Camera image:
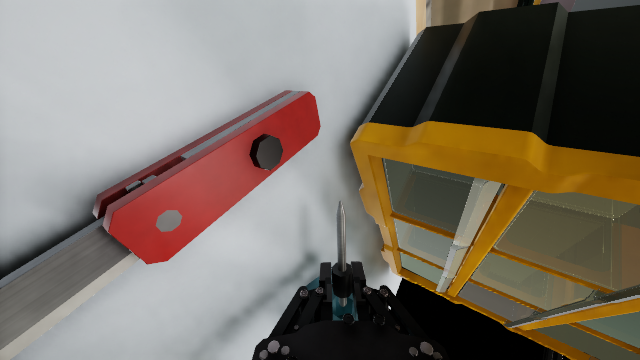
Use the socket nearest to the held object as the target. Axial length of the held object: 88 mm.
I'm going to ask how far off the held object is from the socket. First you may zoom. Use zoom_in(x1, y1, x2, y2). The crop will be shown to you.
zoom_in(290, 220, 390, 320)
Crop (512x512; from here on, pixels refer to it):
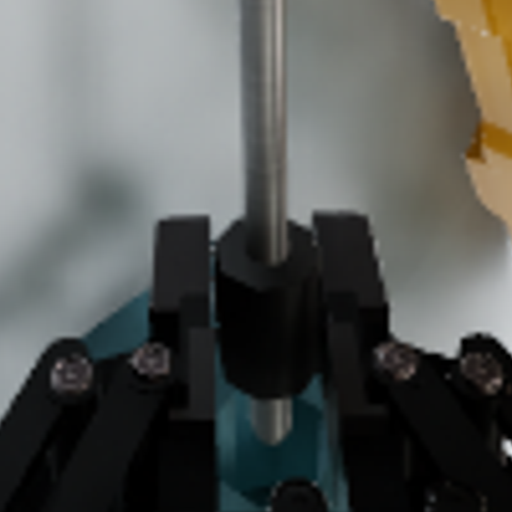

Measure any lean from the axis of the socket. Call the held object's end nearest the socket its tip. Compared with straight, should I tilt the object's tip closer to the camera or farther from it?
Farther from the camera.

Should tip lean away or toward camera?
away
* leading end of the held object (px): [271, 436]
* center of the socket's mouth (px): [269, 443]
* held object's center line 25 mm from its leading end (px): [268, 305]
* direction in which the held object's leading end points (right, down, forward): [0.05, 0.93, 0.36]
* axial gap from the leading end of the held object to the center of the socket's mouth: 2 mm
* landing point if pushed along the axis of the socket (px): [271, 444]
